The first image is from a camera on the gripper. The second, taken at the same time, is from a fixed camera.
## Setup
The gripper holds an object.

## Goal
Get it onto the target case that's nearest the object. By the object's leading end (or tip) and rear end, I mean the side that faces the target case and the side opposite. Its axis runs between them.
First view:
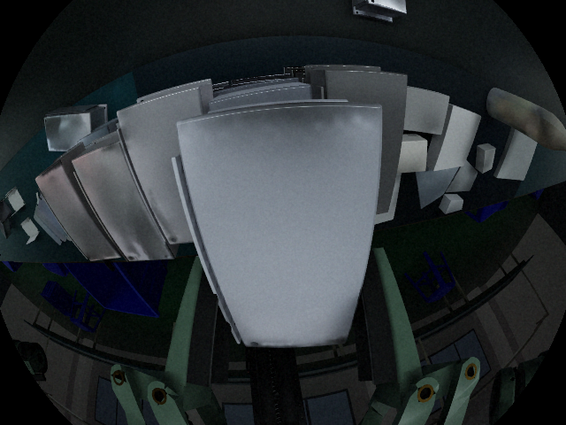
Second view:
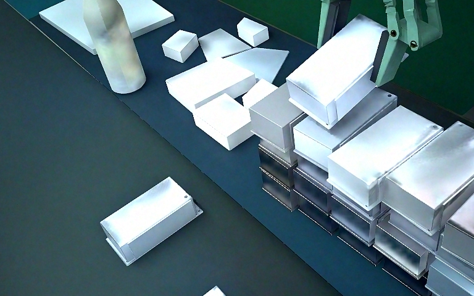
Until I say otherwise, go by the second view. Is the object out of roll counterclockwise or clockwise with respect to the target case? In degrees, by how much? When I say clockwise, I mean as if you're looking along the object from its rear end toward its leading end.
Clockwise, 3 degrees
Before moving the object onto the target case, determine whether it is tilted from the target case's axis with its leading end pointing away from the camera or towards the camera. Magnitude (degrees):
Away, 15 degrees
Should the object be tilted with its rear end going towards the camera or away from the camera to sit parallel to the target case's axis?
Away
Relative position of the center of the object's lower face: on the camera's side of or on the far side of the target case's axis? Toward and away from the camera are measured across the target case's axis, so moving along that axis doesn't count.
Far side
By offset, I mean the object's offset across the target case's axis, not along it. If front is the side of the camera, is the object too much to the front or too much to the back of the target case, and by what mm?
Too much to the back, 7.1 mm.
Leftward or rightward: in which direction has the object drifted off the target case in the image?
Rightward
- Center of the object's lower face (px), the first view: (286, 232)
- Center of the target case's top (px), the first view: (271, 180)
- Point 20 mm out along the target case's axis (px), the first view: (274, 201)
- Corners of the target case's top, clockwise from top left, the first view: (200, 104), (311, 84), (319, 234), (245, 247)
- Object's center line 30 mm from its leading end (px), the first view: (285, 280)
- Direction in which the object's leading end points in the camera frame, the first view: [0.03, -0.44, 0.90]
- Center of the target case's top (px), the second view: (346, 111)
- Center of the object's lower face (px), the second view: (348, 77)
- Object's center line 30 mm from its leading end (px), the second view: (346, 57)
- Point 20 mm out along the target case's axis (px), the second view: (346, 95)
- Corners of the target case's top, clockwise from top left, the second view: (292, 126), (357, 77), (400, 96), (334, 150)
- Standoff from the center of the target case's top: 36.4 mm
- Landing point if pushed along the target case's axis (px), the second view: (348, 107)
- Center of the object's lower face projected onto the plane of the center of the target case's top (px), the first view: (278, 189)
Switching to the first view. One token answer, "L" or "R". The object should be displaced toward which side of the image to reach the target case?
L
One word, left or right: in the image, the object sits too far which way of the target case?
right
